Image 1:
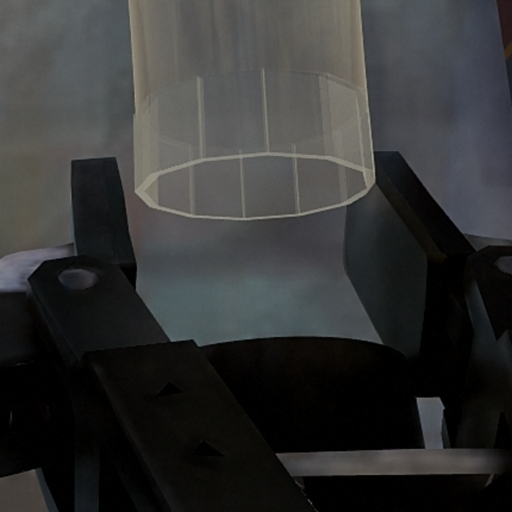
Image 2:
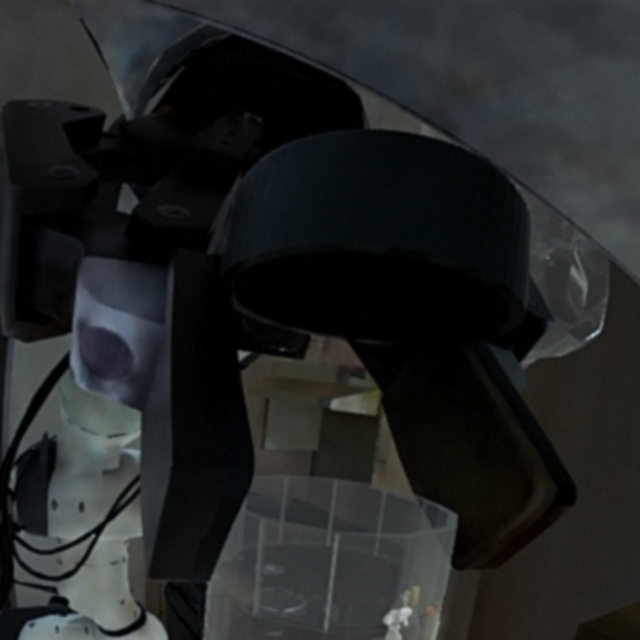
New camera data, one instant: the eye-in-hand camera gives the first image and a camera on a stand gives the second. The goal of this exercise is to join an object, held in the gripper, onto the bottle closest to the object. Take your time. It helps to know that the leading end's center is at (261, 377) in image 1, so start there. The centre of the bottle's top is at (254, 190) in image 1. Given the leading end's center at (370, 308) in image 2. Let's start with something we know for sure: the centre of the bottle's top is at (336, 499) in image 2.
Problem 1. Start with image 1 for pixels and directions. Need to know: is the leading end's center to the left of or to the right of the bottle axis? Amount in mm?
0 mm
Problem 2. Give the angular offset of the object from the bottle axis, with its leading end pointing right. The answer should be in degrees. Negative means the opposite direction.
-3.2
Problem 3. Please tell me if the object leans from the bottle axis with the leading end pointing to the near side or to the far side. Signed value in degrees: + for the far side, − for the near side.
7.7
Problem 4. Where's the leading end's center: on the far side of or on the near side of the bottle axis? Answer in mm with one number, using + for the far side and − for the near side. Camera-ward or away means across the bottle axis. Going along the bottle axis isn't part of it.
2
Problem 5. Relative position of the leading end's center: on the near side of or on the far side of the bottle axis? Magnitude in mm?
2 mm to the far side
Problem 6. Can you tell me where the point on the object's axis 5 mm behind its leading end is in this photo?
(265, 413)
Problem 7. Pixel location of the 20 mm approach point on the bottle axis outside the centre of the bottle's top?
(261, 326)
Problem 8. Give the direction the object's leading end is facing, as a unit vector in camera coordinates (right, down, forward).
[-0.04, -0.89, 0.46]
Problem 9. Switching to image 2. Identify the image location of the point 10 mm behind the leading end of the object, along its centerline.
(377, 241)
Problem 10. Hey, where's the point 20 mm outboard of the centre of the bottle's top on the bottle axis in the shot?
(355, 358)
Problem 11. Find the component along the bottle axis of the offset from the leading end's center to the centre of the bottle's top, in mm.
27
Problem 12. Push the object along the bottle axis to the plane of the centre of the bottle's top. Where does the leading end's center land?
(342, 503)
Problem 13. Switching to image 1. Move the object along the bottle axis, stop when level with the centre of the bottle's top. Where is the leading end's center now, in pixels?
(251, 194)
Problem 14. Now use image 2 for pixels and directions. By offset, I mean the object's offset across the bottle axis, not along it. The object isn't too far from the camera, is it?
No, it isn't.
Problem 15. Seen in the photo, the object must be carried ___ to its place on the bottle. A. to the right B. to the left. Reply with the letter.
B
